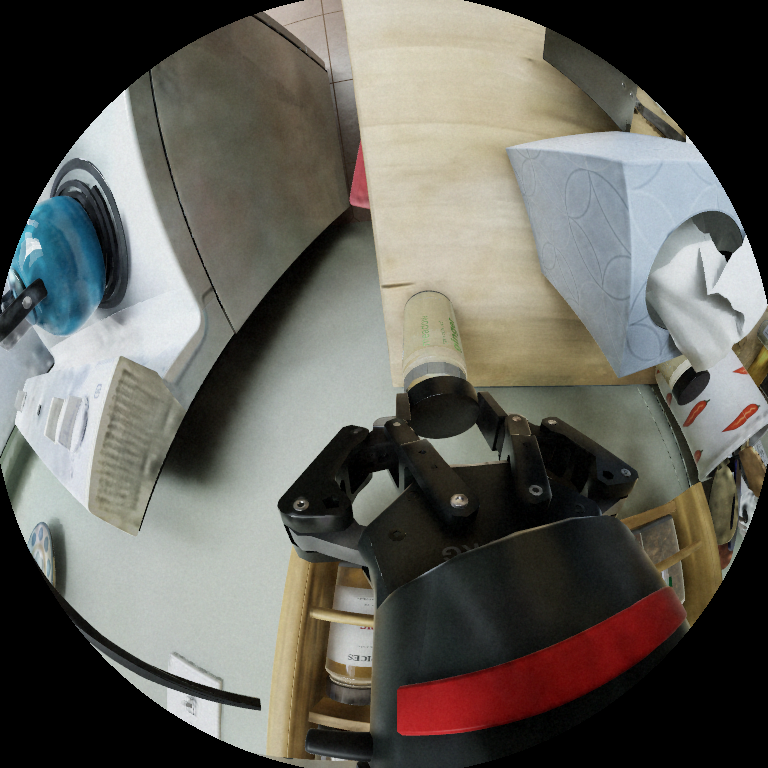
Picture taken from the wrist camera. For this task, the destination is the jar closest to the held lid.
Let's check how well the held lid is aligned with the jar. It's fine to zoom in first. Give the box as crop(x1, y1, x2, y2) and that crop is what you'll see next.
crop(380, 340, 500, 460)
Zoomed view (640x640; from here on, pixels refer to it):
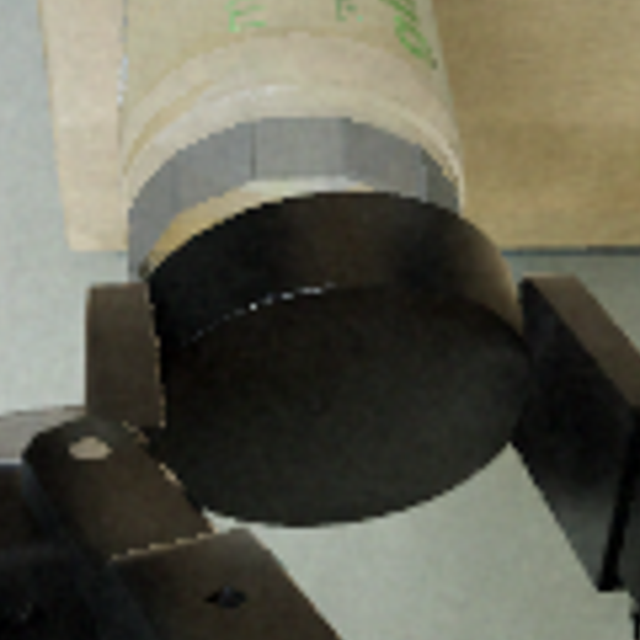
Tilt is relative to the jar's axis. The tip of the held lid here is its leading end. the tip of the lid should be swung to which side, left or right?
right
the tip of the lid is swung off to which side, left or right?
left
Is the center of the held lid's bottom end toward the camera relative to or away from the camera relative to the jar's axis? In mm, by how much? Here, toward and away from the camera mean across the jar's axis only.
3.2 mm away
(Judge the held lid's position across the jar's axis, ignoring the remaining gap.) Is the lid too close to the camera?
No.
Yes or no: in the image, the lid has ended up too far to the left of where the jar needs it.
No
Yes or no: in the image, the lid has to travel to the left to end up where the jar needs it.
Yes
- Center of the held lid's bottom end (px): [322, 329]
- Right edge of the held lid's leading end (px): [514, 304]
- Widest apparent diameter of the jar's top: 339 px
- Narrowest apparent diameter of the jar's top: 219 px
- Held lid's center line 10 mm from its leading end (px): [332, 393]
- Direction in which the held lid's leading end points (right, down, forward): [0.01, -0.72, 0.69]
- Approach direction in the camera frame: [0.08, -0.74, 0.67]
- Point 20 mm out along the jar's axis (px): [305, 421]
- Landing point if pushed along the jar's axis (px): [320, 303]
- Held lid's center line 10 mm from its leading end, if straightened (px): [326, 395]
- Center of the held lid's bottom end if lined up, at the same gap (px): [300, 315]
